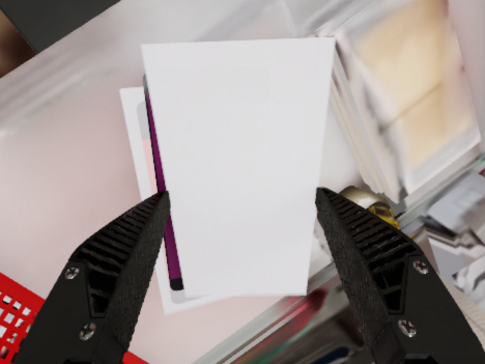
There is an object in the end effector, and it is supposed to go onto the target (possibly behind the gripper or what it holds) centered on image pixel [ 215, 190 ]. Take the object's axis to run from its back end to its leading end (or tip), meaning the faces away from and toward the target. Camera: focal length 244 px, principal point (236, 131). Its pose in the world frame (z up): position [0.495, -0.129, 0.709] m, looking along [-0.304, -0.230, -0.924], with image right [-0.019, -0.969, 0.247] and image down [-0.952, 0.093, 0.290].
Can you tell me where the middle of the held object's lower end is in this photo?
(242, 196)
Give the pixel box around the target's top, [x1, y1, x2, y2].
[140, 65, 270, 293]
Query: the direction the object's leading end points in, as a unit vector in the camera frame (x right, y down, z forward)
[0.01, -0.39, 0.92]
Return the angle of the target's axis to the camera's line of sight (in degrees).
32
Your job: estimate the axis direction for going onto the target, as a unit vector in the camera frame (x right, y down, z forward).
[-0.25, -0.29, 0.92]
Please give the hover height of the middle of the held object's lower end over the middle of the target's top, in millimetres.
21.9
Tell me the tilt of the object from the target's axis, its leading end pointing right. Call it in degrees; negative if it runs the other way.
+16
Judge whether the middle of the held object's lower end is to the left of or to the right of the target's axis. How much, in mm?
13.9 mm right
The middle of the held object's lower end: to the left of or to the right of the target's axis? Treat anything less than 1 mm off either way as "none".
Right
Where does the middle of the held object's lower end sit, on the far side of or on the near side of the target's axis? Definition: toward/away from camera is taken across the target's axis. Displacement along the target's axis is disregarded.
Near side
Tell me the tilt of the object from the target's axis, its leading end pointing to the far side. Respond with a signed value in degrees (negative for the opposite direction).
-1
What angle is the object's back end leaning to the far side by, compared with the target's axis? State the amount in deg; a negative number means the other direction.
+1
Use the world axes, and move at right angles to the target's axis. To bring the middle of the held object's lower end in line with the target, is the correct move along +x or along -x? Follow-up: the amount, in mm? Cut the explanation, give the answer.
6.1 mm -x
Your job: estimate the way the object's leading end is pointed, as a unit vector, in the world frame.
[0.09, -0.26, -0.96]
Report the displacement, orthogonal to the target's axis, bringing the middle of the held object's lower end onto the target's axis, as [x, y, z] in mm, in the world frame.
[-6.1, 12.6, 0.0]
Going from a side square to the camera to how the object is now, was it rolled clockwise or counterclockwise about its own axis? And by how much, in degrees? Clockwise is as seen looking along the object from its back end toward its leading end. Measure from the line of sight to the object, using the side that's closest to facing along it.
0°
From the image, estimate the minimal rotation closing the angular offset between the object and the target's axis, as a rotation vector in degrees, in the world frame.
[15, 5, 0]
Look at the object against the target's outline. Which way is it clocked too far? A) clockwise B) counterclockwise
B
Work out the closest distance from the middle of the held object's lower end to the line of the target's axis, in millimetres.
14.0
